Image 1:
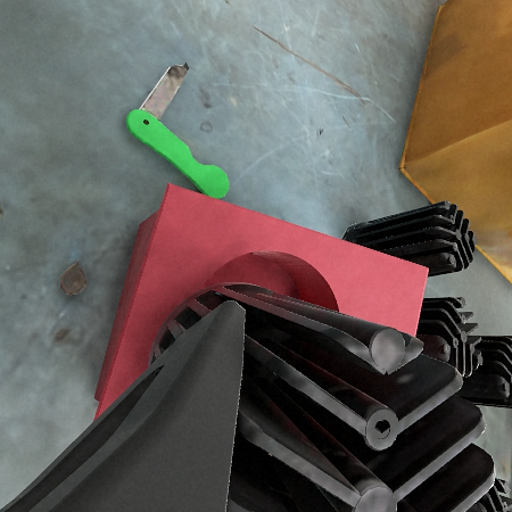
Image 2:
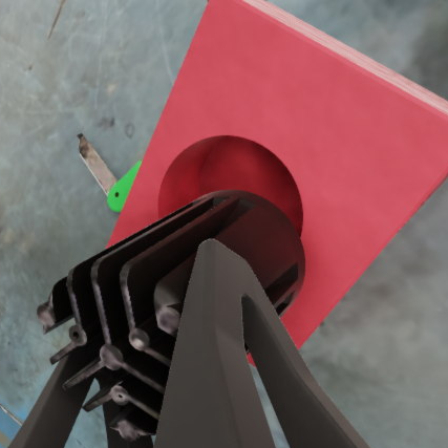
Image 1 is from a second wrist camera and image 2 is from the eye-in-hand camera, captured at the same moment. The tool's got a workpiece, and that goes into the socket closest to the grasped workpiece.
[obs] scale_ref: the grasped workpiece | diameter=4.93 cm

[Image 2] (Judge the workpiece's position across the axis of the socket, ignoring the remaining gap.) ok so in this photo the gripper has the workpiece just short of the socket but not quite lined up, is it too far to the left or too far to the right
too far to the right
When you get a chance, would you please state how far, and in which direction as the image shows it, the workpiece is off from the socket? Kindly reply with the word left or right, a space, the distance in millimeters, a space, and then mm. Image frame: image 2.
right 5.7 mm
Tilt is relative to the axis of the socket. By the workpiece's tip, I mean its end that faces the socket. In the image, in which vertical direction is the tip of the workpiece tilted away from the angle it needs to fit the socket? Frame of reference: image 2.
Down
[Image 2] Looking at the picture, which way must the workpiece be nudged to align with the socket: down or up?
Up
